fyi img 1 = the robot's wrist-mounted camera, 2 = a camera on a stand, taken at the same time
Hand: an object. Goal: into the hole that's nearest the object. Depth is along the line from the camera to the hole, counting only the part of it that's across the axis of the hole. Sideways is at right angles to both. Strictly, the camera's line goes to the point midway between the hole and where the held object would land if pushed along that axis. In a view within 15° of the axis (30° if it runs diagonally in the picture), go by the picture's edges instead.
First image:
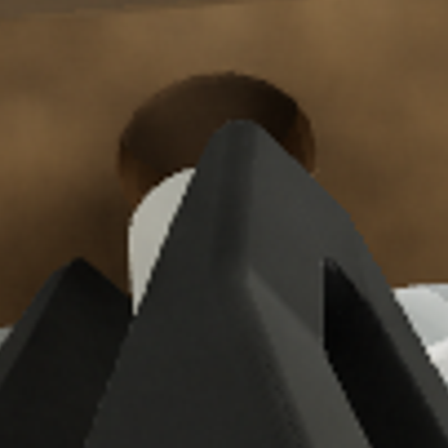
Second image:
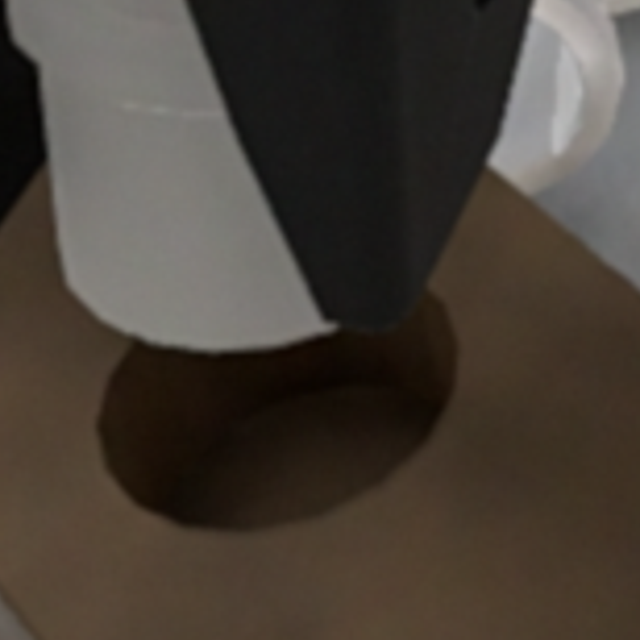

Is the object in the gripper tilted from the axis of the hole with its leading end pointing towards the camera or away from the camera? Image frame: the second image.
towards

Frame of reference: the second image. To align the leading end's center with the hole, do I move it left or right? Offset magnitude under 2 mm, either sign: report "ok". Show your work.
Leading end at (243, 246), hole at (279, 385)
Gap along the axis ≈ 9.6 mm
Pushed straight in, it lands at (287, 384)
Its miss has a component of 8.5 px right
Scale that way ≈ 20.81 px/mm
Offset = 8.5 / 20.81 = 0.4 mm
So: ok
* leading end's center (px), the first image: (224, 223)
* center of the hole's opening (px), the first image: (216, 159)
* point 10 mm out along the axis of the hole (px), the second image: (232, 241)
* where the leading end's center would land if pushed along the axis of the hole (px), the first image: (213, 162)
